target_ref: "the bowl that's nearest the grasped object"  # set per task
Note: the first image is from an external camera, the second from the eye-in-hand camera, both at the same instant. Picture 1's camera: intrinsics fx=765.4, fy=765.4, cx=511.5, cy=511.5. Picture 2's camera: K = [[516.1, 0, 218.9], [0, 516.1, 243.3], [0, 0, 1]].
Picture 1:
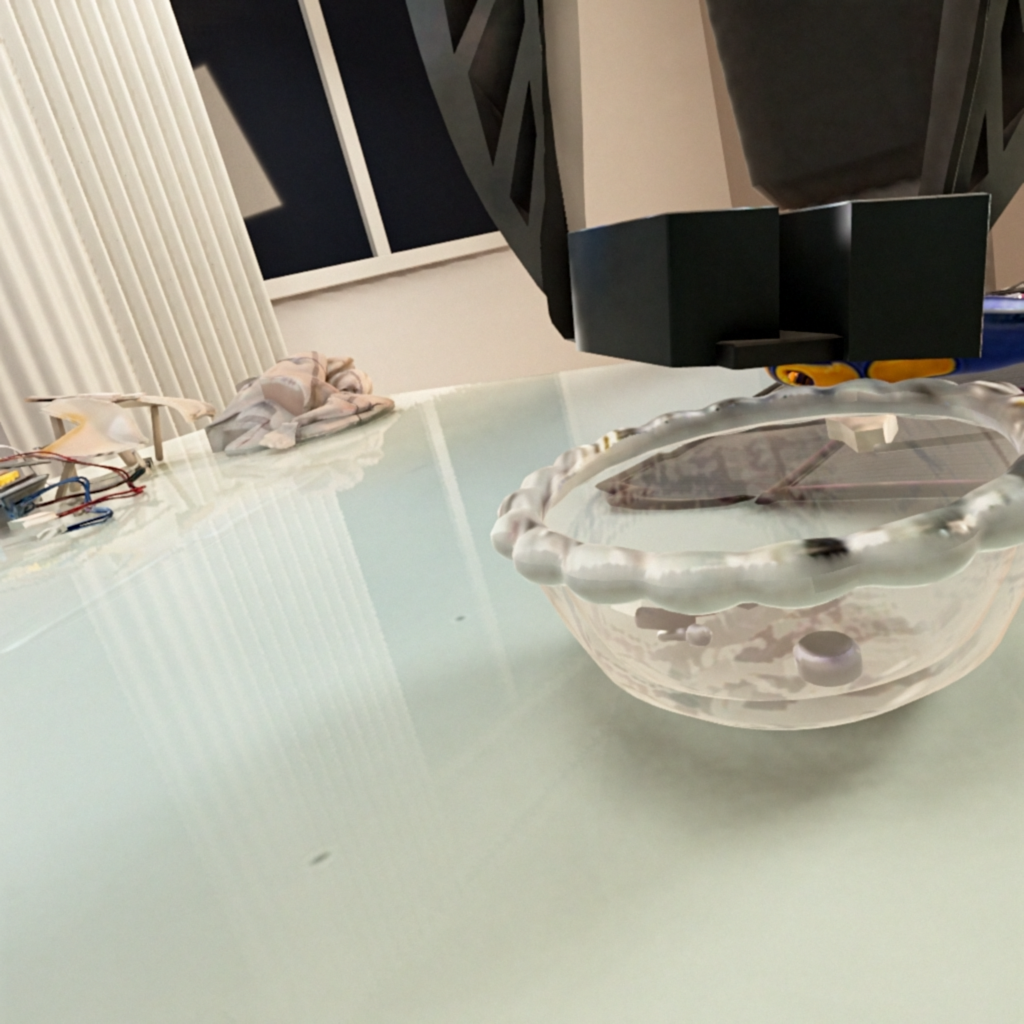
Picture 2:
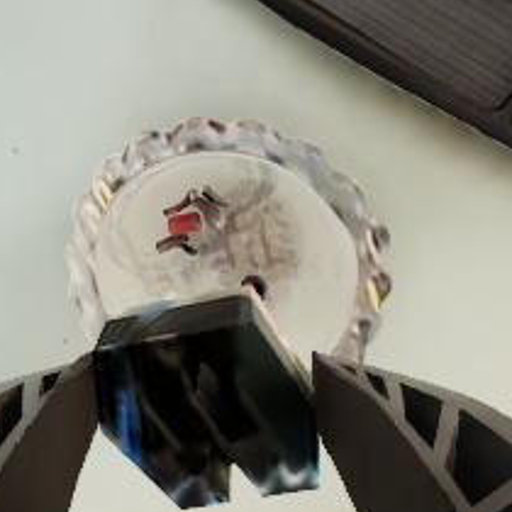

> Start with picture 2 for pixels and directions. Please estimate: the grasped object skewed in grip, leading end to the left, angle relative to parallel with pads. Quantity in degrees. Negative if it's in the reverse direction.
0
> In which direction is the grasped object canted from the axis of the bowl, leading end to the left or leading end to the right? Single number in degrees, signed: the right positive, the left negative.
-10
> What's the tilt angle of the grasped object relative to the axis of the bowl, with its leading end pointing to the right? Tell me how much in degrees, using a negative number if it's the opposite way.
-10
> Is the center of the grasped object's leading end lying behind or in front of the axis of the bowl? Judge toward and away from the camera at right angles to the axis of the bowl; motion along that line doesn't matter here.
Behind
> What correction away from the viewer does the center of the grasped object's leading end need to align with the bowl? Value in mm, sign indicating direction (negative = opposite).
-12.8
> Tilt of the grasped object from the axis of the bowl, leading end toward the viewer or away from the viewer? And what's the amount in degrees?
Away, 6°
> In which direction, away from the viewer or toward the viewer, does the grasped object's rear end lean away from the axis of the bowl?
Toward
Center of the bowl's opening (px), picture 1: [757, 453]
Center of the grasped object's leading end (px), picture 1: [742, 346]
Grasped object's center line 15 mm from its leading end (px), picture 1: [746, 233]
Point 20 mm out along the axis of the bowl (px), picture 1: [737, 331]
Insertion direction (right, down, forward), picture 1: [0.25, 0.93, 0.29]
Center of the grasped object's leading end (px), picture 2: [212, 379]
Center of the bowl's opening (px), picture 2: [221, 291]
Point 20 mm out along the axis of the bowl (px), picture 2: [208, 335]
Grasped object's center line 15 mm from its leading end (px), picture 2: [214, 422]
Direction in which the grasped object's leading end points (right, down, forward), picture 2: [-0.03, -0.38, 0.92]
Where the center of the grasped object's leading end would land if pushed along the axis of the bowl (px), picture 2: [224, 332]
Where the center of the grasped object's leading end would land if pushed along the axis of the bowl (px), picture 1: [763, 477]
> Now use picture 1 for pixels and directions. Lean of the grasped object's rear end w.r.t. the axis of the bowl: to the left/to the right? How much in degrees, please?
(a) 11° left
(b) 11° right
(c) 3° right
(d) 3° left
b
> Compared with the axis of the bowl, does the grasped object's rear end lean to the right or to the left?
Right
